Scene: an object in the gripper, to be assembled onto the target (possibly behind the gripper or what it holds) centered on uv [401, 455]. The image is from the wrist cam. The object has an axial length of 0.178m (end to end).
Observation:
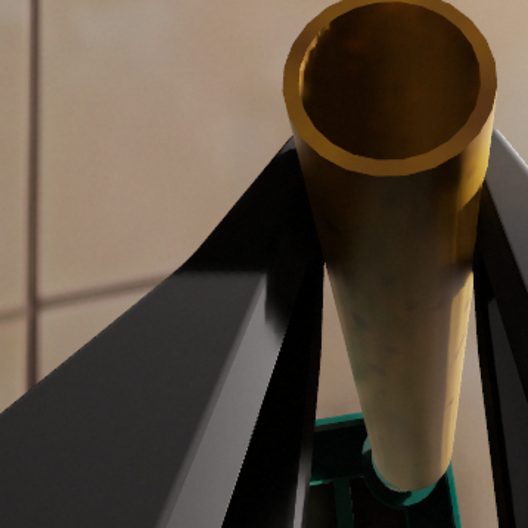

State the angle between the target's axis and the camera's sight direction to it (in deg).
3°

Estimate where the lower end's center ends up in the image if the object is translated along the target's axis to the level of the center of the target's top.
[412, 450]

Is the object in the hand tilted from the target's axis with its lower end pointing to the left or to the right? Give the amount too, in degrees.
0°

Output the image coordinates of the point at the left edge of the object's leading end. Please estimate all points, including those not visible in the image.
[371, 445]

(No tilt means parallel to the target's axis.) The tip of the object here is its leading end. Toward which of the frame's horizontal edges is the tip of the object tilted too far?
Toward the bottom edge

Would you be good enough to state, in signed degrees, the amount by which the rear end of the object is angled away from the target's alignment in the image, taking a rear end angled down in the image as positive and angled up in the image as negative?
-7°

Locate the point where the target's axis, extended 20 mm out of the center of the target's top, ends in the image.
[400, 451]

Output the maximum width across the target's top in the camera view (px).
66 px

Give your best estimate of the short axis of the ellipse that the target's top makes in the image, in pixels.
59 px

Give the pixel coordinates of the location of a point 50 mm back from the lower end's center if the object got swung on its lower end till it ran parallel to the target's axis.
[411, 430]

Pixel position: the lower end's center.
[412, 445]

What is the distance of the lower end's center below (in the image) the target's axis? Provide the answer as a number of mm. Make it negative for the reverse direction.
-1.1

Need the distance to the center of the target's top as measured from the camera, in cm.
27.9 cm

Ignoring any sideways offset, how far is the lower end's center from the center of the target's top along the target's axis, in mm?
Hard to tell when looking along the axis: probably 0 to 27 mm. A look from the side would help.

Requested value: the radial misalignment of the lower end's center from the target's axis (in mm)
3.2 mm
